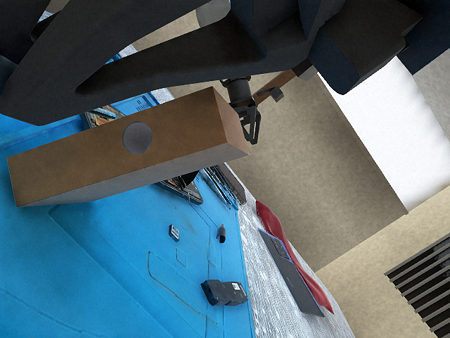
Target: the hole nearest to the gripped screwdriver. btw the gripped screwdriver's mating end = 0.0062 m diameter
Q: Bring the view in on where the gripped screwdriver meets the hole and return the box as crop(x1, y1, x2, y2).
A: crop(70, 70, 170, 170)
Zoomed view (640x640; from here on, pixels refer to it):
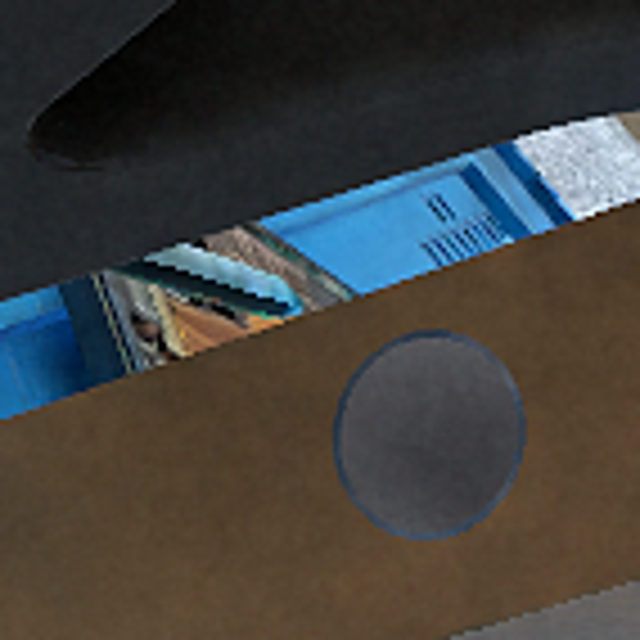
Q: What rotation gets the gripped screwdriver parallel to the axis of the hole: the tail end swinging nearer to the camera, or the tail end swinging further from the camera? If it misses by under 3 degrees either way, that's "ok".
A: ok
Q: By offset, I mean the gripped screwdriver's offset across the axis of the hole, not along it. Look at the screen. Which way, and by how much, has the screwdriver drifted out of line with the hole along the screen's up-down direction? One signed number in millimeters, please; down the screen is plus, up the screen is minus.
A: -5 mm
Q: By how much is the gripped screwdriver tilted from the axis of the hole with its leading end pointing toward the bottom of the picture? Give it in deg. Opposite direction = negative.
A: -1
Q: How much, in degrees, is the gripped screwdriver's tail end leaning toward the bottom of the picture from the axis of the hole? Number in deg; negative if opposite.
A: +1
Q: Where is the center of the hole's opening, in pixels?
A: (428, 434)
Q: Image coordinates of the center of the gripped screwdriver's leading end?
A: (299, 306)
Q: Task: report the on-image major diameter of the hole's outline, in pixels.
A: 196 px
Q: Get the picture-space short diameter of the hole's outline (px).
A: 176 px
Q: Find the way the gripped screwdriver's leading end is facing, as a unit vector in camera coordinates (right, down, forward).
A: [0.23, 0.03, 0.97]
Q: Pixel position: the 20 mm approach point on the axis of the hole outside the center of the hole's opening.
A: (244, 382)
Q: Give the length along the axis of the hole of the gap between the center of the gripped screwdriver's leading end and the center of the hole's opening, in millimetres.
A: 15 mm
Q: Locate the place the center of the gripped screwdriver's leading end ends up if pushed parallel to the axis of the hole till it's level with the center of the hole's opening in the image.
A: (435, 356)
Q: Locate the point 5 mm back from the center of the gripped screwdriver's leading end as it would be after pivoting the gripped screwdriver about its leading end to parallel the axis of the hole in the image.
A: (248, 287)
